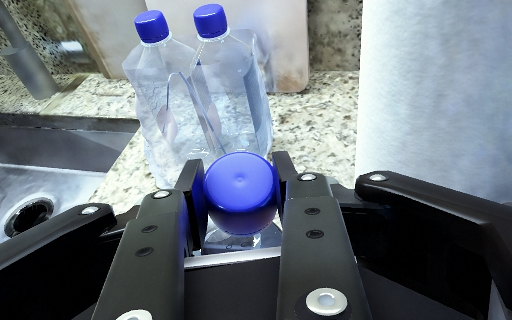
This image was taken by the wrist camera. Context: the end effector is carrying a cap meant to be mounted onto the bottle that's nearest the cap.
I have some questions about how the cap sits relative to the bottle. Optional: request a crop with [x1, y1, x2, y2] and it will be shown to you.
[150, 150, 310, 310]
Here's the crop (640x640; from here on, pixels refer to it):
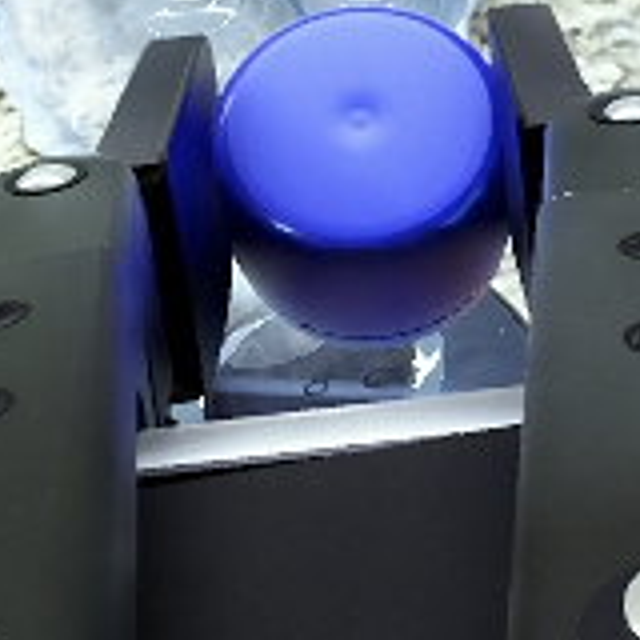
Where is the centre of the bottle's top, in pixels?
(269, 276)
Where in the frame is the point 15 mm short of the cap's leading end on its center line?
(364, 155)
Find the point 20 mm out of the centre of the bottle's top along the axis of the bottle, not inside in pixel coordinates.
(220, 161)
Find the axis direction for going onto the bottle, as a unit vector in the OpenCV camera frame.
[0.17, 0.70, 0.70]
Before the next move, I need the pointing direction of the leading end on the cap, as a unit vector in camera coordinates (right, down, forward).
[0.03, 0.57, 0.82]
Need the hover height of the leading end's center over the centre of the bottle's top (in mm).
5.3
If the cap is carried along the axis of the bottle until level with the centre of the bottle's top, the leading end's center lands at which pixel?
(382, 254)
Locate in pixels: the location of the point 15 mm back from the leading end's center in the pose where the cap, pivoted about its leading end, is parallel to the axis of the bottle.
(344, 134)
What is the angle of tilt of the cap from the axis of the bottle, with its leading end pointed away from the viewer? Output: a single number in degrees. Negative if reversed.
12.2
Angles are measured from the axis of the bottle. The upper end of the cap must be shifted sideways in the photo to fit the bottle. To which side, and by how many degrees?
Left, 3.9°
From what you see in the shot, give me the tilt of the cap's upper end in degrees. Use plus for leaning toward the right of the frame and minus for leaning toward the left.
3.9°
